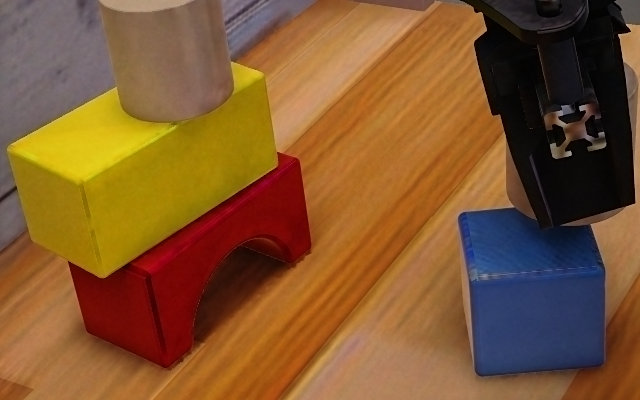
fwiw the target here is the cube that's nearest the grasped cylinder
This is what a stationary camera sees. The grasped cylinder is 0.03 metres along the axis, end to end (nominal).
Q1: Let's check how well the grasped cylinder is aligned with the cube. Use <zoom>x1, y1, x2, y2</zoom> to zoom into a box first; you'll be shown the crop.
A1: <zoom>370, 120, 640, 390</zoom>
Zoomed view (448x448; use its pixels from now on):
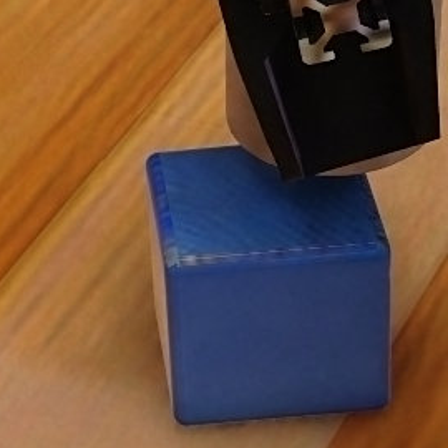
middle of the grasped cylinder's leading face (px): (330, 117)
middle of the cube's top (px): (263, 194)
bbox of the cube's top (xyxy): [144, 128, 391, 266]
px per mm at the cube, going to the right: 7.2
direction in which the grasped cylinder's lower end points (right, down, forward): [0.09, 0.82, 0.56]
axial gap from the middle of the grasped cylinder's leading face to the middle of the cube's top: 8.0 mm
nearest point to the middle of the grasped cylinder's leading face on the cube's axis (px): (261, 147)
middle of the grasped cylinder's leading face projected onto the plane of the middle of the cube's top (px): (330, 164)
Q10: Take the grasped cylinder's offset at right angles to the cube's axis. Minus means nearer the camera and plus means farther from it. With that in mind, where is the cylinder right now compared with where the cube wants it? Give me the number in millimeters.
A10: +7.2 mm
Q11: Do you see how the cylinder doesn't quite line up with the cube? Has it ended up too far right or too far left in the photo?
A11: It's ended up too far right.
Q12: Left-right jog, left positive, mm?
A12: 9.5 mm
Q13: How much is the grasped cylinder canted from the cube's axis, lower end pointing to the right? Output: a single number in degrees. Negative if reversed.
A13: -1.6
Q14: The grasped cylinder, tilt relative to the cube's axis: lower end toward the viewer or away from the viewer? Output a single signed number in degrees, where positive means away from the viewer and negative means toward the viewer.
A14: 1.2
